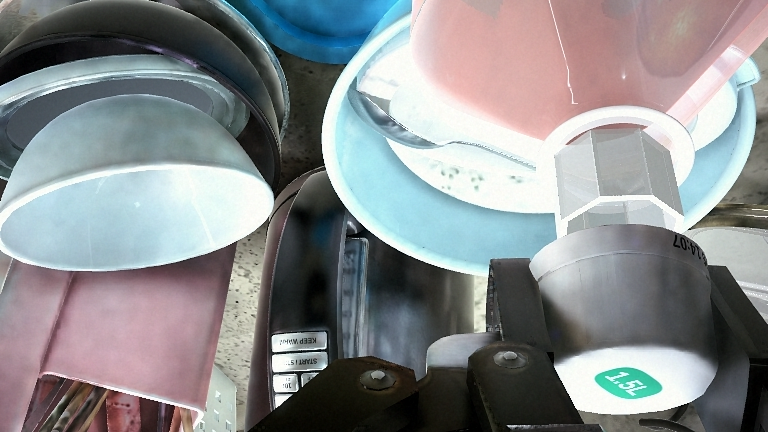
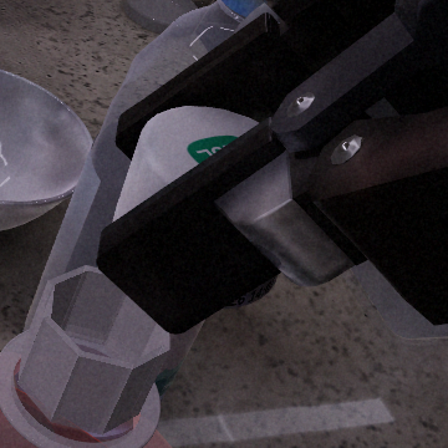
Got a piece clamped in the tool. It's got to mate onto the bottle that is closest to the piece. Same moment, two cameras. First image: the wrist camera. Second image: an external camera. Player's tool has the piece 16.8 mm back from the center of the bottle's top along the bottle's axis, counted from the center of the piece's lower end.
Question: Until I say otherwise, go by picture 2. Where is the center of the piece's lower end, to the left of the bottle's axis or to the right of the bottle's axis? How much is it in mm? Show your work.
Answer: Leading end at (194, 249), bottle at (107, 314)
Gap along the axis ≈ 16.8 mm
Pushed straight on, it lands at (164, 314)
Its miss has a component of 51.0 px to the right
Scale that way ≈ 5.4 px/mm
Offset = 51.0 / 5.4 = 9.4 mm
Final answer: 9.4 mm right

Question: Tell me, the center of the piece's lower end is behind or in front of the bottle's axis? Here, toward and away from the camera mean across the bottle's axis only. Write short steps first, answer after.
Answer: Picture 2: leading end at (194, 249), bottle at (107, 314)
Picture 1: leading end at (615, 269), bottle at (619, 234)
Let g be the gap along the axis, d the offset away from picture 2's camera, and s the offset to the right in picture 2
s ≈ 9.4 mm
In picture 2 it looks 16.8 mm out along the axis: 0.75 g + 0.66 d - 0.02 s = 16.8
In picture 1 it looks 6.3 mm out along the axis: 0.79 g - 0.28 d - 0.54 s = 6.3
Solving: g = 16.8 mm, d = 6.7 mm
Final answer: behind
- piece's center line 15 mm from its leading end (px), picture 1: (623, 345)
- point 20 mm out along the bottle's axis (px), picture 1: (632, 317)
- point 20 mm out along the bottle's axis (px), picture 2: (142, 234)
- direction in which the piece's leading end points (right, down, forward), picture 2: [-0.23, 0.83, 0.52]
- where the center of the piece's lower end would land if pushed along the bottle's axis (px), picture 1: (604, 199)
